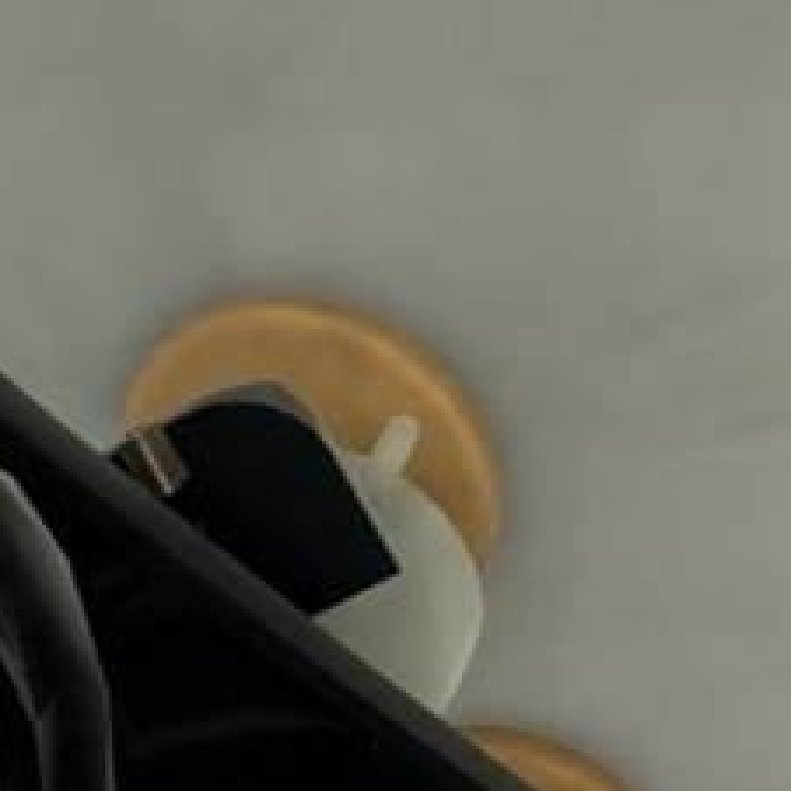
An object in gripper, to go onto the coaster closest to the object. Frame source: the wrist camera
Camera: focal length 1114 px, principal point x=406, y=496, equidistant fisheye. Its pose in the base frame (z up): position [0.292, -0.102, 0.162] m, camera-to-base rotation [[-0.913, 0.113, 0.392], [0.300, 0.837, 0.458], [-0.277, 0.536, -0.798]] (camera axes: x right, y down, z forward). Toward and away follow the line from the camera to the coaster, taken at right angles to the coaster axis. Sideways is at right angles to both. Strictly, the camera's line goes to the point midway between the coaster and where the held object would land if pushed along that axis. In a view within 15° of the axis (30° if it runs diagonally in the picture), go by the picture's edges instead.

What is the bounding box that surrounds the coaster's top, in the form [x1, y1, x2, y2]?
[120, 310, 490, 646]
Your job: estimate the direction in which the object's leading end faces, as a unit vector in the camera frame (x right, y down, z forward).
[0.28, -0.51, 0.82]
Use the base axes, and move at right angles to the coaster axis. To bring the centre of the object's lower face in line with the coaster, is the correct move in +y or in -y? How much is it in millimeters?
-y, 8 mm
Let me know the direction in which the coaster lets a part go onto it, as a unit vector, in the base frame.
[0.00, 0.00, -1.00]
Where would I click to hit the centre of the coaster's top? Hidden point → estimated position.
x=295, y=493
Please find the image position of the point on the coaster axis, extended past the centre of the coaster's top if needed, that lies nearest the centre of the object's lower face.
x=260, y=547
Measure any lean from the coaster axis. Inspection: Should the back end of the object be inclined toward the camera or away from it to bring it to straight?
The back end should be inclined 2° away from the camera.
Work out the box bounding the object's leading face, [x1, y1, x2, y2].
[179, 438, 484, 705]
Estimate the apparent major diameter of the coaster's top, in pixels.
395 px
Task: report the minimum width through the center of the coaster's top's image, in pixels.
305 px
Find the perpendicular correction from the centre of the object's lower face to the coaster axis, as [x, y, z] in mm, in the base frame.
[9.4, -8.3, 0.0]
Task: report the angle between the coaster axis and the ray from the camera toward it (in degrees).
40°
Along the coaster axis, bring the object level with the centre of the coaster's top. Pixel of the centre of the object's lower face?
x=356, y=525
